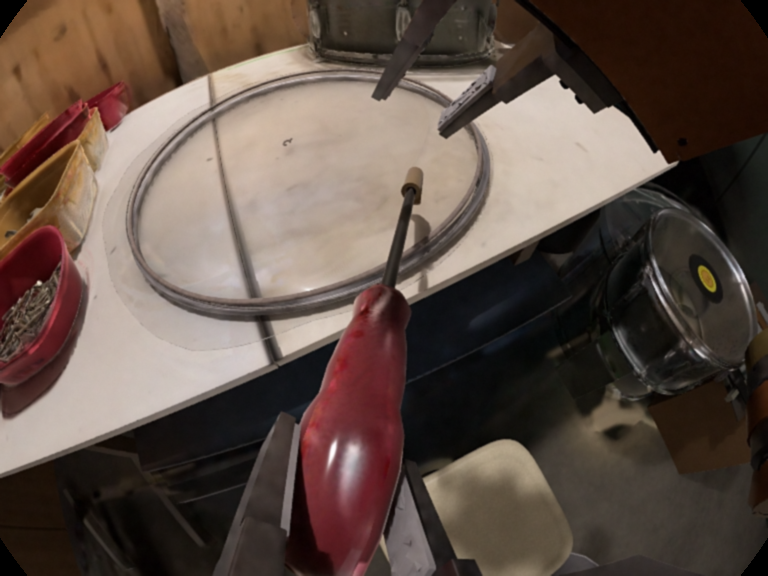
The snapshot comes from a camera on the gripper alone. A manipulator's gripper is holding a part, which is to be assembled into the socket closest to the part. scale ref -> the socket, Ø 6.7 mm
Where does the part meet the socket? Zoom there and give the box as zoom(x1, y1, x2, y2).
zoom(350, 150, 450, 250)
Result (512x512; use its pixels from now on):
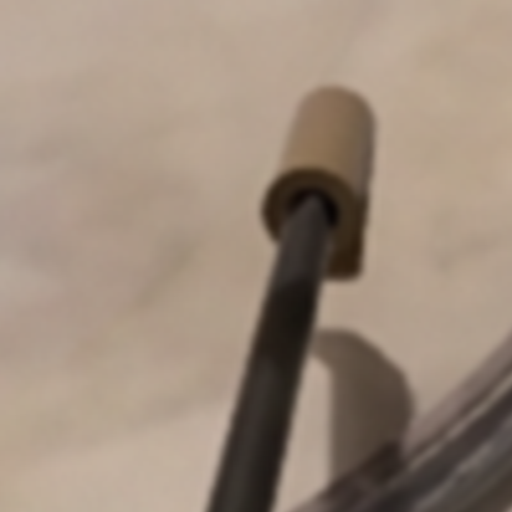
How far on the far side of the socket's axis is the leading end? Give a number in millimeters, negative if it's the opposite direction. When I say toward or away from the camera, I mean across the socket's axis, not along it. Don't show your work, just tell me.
-2.0
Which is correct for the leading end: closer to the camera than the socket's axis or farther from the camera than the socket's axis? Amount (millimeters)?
2.0 mm closer
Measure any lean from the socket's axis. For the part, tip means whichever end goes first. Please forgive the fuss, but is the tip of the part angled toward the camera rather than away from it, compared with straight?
Yes
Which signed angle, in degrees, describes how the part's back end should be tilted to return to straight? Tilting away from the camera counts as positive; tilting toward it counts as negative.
-8°
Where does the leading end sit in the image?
(315, 202)
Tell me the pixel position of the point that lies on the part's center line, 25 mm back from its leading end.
(290, 305)
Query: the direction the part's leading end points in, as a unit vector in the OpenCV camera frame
[0.18, -0.70, 0.69]
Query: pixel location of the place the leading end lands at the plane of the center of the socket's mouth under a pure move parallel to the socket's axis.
(315, 199)
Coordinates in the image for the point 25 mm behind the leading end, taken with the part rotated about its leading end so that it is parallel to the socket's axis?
(296, 275)
